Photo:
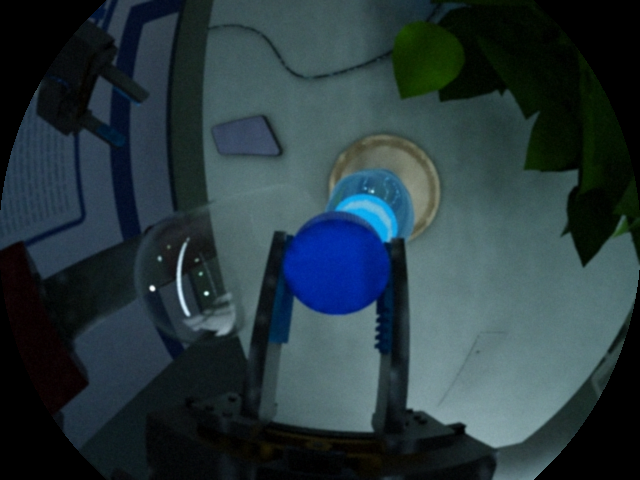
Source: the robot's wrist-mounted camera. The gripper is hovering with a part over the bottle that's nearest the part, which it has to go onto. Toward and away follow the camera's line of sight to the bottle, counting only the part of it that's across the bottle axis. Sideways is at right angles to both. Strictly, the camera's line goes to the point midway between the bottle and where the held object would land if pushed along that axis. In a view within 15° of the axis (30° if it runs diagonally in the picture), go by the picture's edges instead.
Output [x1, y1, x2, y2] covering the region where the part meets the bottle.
[250, 150, 410, 310]
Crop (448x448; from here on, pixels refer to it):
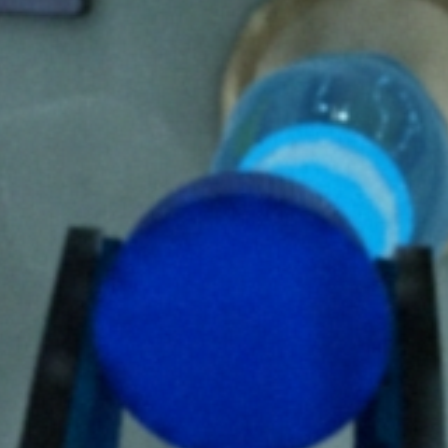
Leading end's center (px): (245, 291)

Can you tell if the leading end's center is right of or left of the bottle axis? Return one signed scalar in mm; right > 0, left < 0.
-4.9

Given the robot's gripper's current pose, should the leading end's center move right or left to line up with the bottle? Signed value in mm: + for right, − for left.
4.9
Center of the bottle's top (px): (303, 246)

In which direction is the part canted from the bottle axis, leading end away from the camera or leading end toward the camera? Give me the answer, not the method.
Away

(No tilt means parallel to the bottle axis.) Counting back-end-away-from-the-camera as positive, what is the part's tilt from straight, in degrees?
-7 degrees

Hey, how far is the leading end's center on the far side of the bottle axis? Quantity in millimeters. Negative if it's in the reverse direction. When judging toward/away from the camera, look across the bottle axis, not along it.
3.9

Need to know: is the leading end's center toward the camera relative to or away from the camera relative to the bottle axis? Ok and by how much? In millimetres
Away, 3.9 mm
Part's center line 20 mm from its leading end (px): (241, 346)
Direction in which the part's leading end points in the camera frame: [0.10, -0.31, 0.94]

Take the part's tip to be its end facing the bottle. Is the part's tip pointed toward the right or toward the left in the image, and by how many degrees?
Toward the left, 11°
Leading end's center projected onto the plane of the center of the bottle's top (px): (272, 250)
